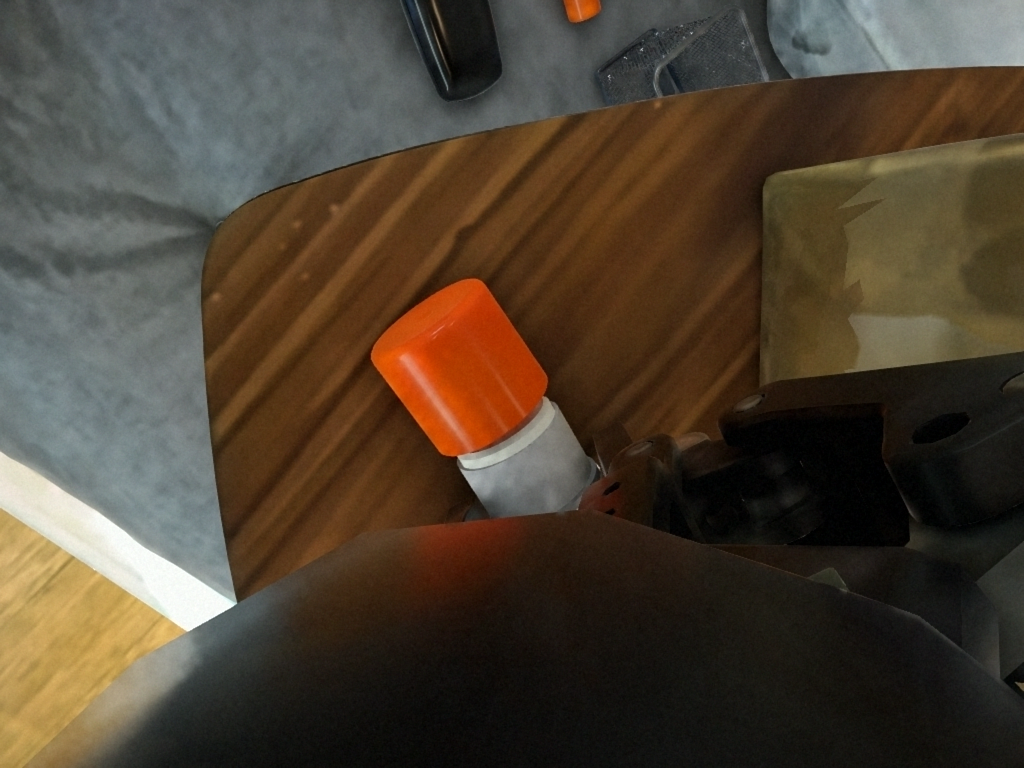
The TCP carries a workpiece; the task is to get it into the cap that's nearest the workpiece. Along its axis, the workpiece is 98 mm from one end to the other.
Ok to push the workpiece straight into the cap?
Not yet. Swing the workpiece's rear end 4.0° right, pivoting on its leading end. Then push it straight in.
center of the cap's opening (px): [493, 412]
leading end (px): [499, 422]
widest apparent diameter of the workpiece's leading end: 108 px
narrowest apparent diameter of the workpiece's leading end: 36 px
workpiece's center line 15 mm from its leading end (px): [534, 478]
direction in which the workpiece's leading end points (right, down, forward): [-0.49, -0.82, -0.30]
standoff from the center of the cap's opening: 3 mm
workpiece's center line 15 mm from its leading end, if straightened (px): [537, 475]
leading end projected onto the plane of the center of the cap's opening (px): [492, 412]
